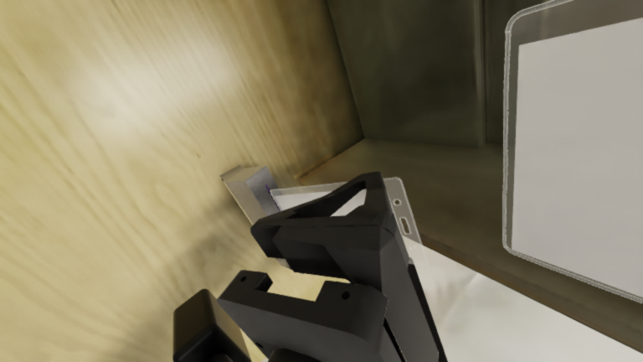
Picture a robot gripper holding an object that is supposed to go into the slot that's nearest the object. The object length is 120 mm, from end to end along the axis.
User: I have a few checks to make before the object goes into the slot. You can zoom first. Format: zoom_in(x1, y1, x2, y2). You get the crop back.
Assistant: zoom_in(210, 100, 460, 350)
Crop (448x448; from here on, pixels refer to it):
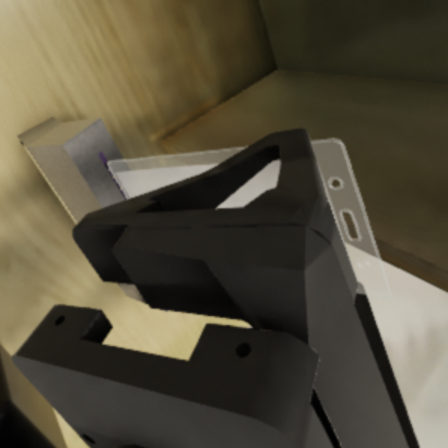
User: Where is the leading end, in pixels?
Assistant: [139, 219]
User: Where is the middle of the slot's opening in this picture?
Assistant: [139, 219]
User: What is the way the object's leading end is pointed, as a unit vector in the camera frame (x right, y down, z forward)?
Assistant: [-0.78, 0.09, 0.62]
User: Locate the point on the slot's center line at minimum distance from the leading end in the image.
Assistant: [144, 220]
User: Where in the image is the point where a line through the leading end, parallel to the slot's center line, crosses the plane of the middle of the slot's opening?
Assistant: [134, 218]
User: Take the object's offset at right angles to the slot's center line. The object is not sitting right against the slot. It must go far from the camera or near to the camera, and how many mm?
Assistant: Far from the camera, by 3.5 mm.
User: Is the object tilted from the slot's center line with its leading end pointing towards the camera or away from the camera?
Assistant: Towards
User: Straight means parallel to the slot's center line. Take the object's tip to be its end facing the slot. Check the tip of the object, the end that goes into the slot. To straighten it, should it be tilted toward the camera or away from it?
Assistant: Away from it
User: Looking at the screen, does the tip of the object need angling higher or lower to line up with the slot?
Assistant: Higher
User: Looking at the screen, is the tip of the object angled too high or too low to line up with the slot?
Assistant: Too low
